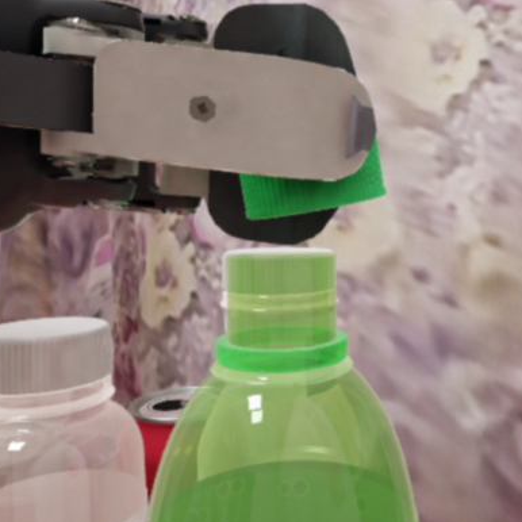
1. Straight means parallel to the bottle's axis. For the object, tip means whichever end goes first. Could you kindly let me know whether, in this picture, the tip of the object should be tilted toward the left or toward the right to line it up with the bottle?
The tip should be tilted toward the left.
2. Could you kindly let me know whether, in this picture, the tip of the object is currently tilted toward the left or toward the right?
The tip is tilted toward the right.
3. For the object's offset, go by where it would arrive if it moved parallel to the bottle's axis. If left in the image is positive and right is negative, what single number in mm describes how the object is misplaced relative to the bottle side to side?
-8.2 mm
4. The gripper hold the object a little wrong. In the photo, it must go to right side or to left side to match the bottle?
Left side
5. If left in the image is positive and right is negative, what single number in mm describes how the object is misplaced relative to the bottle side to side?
-8.2 mm
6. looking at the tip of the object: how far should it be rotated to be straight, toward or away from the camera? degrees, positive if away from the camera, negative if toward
-3.0°
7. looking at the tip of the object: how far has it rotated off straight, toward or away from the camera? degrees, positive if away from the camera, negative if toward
+3.0°
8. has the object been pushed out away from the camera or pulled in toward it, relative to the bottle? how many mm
pulled in toward the camera, 6.4 mm
